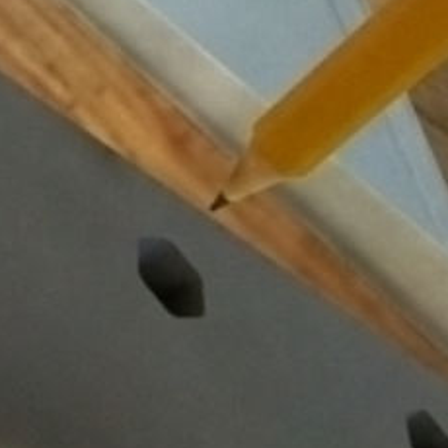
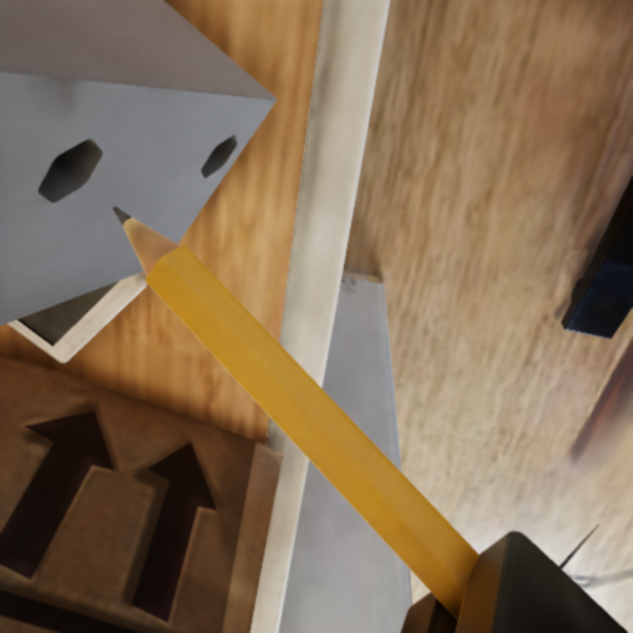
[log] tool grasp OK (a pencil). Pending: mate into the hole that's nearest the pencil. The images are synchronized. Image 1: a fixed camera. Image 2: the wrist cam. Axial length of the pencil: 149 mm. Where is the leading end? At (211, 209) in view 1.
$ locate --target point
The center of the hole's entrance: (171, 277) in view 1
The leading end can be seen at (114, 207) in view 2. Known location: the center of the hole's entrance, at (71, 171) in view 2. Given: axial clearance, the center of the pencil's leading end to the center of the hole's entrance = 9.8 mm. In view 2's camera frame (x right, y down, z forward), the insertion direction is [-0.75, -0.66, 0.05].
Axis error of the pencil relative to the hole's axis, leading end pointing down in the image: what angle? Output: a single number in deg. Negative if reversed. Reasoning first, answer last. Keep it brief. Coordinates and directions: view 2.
Leading end at (114, 207)
50 mm back along its center line: (363, 475)
If it were straight, that would be at (383, 447)
The difference has a component of 33.1 px down in the image
At about 7.64 px/mm, that's 33.1 / 7.64 = 4.3 mm
Its back end leans asin(4.3 / 50) = 5° that way, so its leading end points up in the image
Final answer: -5
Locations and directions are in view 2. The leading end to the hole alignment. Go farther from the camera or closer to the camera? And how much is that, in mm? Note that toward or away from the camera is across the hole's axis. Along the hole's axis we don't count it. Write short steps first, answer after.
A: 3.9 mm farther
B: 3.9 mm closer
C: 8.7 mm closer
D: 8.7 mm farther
View 2: leading end at (114, 207), hole at (71, 171)
View 1: leading end at (211, 209), hole at (171, 277)
Let g be the gap along the axis, d the offset away from view 2's camera, and s the offset downward in view 2
s ≈ -0.2 mm
In view 2 it looks 7.2 mm out along the axis: 0.9 g + 0.43 d = 7.2
In view 1 it looks -3.9 mm across the axis (down is positive): 0.98 d + 0.2 s = -3.9
Solving: g = 9.9 mm, d = -3.9 mm
Final answer: A
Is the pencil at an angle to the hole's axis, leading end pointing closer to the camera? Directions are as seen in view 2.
No
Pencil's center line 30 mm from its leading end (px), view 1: (400, 42)
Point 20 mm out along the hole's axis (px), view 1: (300, 191)
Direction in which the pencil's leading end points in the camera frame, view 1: [-0.53, 0.54, 0.66]
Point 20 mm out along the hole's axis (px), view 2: (172, 261)
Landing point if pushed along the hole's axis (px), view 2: (62, 161)
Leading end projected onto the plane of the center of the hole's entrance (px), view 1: (151, 251)
